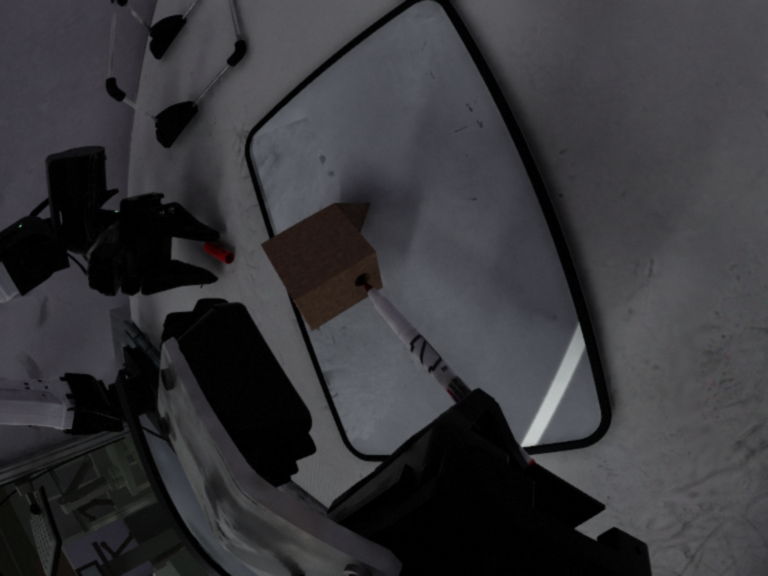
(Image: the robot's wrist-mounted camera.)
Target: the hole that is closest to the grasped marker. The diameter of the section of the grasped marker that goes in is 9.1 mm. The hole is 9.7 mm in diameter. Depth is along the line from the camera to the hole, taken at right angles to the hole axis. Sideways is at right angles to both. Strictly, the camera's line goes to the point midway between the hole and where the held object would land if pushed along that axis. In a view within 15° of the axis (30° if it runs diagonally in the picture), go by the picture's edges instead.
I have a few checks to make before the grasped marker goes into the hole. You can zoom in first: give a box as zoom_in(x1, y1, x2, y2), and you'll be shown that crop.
zoom_in(340, 250, 440, 350)
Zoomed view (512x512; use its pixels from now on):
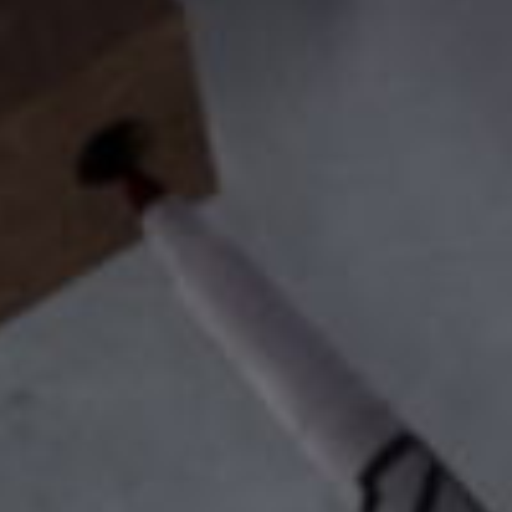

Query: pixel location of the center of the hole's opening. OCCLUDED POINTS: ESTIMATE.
(115, 151)

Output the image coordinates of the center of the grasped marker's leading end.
(124, 169)

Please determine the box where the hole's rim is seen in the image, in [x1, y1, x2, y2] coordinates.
[76, 116, 155, 186]

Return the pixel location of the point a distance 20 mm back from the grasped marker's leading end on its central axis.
(239, 302)

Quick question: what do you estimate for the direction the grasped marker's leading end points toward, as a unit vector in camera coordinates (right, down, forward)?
[-0.60, -0.67, 0.45]

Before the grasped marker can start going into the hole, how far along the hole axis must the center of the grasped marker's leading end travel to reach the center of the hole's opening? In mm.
2.2 mm

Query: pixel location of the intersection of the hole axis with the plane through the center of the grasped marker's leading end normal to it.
(126, 165)

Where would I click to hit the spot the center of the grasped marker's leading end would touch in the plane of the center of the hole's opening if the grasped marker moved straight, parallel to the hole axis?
(113, 156)

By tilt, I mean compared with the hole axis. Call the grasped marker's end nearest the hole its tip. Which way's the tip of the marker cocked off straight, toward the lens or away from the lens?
Toward

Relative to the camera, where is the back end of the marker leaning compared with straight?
Away from the camera

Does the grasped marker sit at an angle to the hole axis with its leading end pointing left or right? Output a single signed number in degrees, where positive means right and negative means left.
-2.4

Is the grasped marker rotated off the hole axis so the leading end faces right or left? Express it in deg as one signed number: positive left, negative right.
2.4

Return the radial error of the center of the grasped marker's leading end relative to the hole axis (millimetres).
0.6 mm
